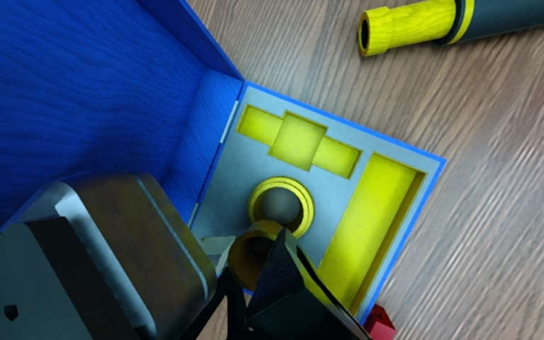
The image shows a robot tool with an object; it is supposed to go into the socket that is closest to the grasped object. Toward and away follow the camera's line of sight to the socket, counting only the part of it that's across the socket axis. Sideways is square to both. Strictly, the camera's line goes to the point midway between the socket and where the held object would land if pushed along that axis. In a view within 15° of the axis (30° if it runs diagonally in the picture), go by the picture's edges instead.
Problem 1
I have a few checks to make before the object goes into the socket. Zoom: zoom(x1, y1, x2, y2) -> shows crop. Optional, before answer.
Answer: zoom(180, 140, 340, 300)
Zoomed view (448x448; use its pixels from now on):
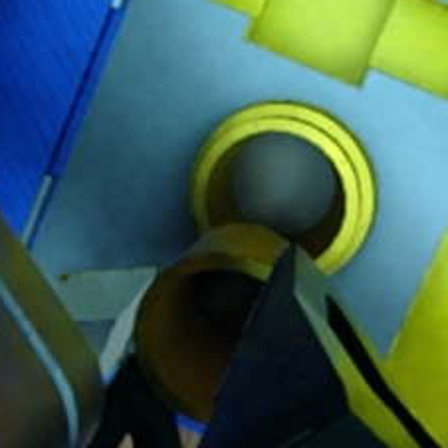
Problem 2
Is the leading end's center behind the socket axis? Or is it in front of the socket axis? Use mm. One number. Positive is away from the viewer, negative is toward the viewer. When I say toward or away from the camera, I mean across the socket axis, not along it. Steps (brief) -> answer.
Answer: Leading end at (245, 282), socket at (274, 200)
Gap along the axis ≈ 19.5 mm
Pushed straight in, it lands at (254, 258)
Its miss has a component of 60.7 px away from the viewer
Scale that way ≈ 3.2 px/mm
Offset = 60.7 / 3.2 = 19.0 mm
Answer: +19.0
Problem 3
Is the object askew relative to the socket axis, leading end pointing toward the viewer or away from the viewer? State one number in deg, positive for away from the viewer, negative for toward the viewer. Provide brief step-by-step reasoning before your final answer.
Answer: If it were straight, the object would be seen about 23° from end-on
It's seen about 28° from end-on
Its back end leans 28 - 23 = 5° away from the viewer, so its leading end points toward the viewer
Answer: -5
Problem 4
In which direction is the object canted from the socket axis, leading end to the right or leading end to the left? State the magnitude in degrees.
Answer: Left, 2 deg
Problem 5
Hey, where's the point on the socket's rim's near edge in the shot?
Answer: (302, 135)
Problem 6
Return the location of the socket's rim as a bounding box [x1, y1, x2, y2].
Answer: [205, 129, 346, 270]
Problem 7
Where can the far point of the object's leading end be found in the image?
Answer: (222, 334)
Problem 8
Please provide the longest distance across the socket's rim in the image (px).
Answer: 144 px
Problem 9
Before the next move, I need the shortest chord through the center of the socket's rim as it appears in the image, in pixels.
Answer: 138 px
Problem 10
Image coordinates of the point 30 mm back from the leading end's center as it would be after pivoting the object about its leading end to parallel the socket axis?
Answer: (224, 332)
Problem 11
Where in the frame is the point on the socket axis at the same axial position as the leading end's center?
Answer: (267, 218)
